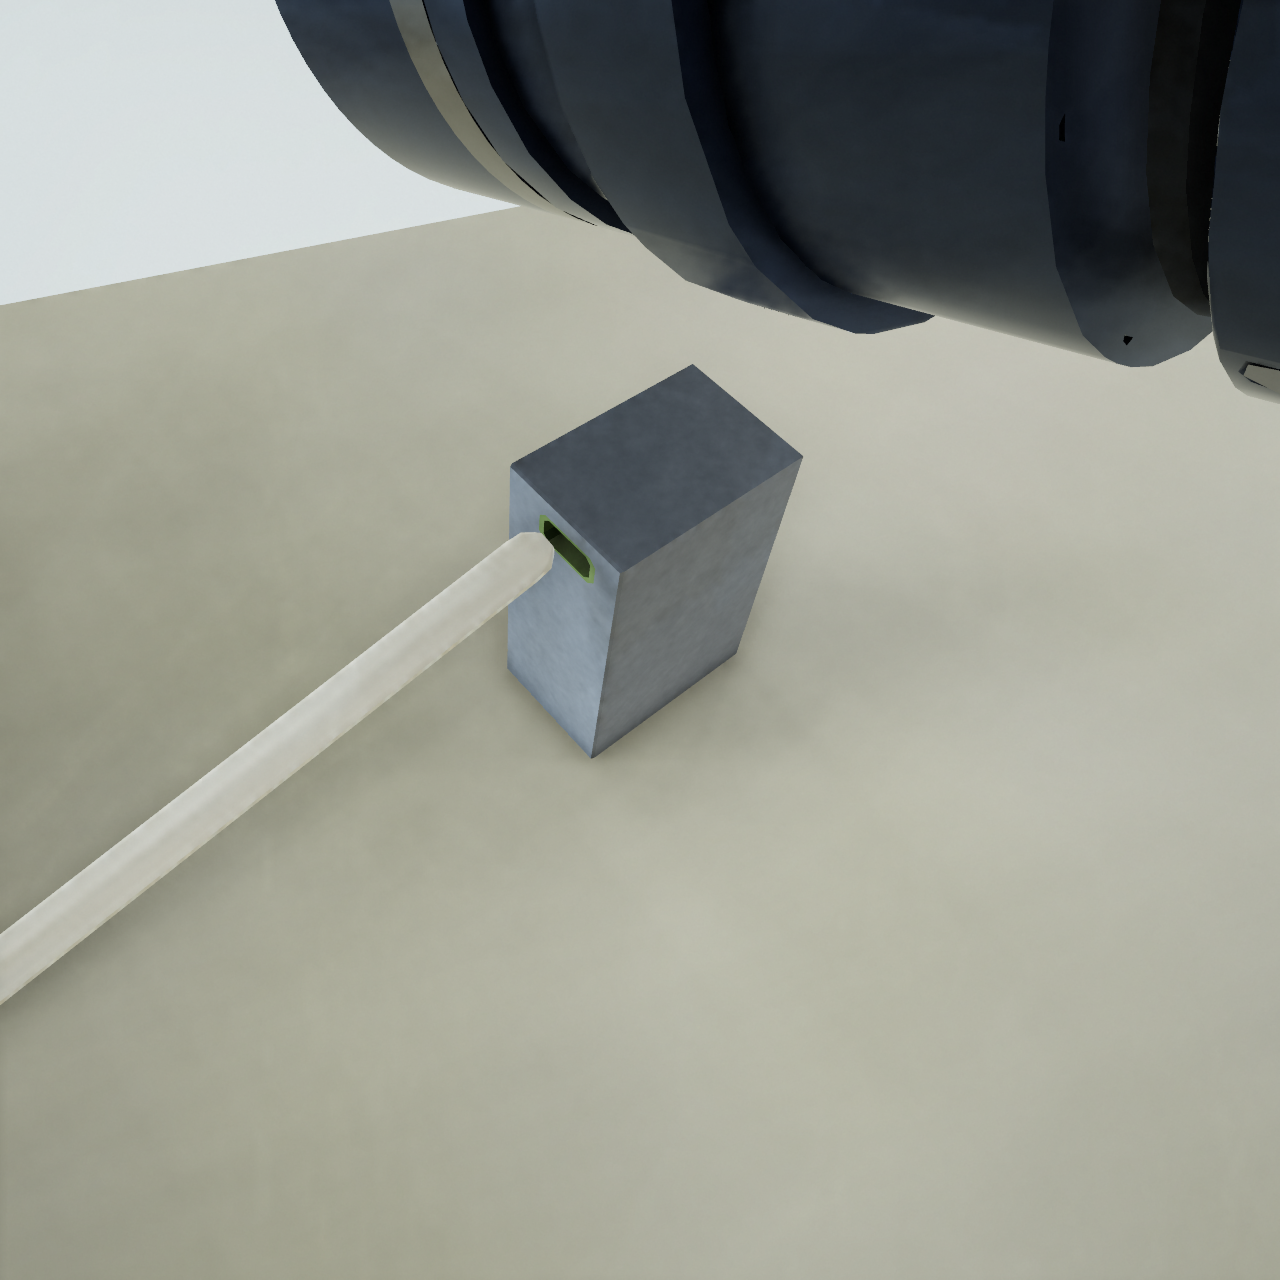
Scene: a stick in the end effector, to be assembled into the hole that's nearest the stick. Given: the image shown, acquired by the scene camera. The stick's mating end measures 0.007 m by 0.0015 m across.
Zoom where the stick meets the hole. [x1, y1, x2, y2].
[400, 480, 690, 770]
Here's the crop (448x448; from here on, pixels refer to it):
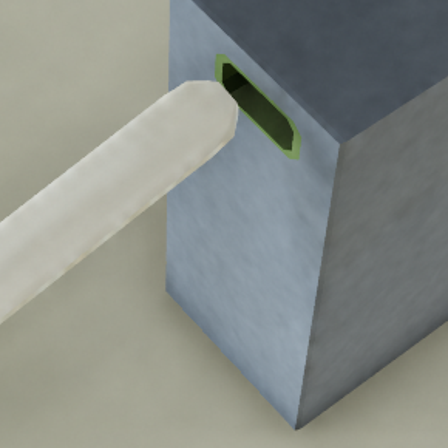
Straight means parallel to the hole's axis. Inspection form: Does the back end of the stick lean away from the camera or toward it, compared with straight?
The back end leans 16° away from the camera.
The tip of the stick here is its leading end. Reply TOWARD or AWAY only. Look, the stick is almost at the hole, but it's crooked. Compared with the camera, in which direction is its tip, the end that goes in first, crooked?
TOWARD
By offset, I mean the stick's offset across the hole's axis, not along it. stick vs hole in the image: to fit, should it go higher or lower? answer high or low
low
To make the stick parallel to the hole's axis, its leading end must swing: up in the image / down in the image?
Down
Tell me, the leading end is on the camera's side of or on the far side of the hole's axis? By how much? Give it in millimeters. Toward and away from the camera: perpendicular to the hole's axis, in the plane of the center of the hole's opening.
5 mm to the camera's side
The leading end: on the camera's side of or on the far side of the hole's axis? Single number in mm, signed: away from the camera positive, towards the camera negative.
-5
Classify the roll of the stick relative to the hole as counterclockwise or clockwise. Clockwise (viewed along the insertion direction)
Clockwise
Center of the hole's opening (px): (257, 106)
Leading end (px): (228, 94)
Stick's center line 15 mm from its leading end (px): (92, 200)
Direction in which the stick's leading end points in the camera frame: [0.76, -0.62, 0.16]
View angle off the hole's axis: 65°
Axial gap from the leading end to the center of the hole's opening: 4 mm
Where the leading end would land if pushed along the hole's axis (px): (266, 72)
